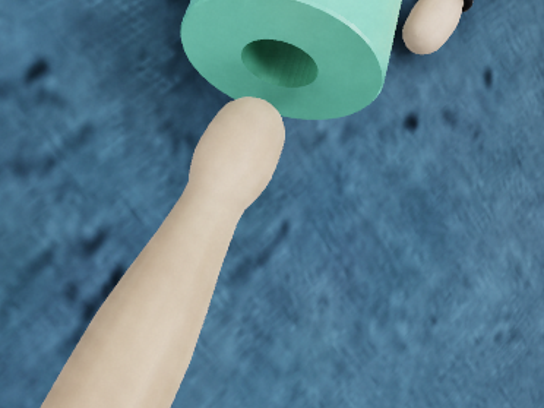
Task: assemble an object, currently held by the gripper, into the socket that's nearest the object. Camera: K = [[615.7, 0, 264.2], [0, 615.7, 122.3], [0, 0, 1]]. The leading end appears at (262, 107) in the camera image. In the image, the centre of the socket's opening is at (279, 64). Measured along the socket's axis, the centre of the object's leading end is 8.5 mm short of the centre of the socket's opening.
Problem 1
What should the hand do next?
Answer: Tilt the object's rear end 7.7° right and 8.0° farther from the camera, pivoting on its leading end. Move the object 1 mm right and 2 mm closer to the camera. Then guide it straight in.
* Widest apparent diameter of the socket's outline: 79 px
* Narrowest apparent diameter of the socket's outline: 44 px
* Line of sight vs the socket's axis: 56.8°
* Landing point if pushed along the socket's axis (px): (274, 68)
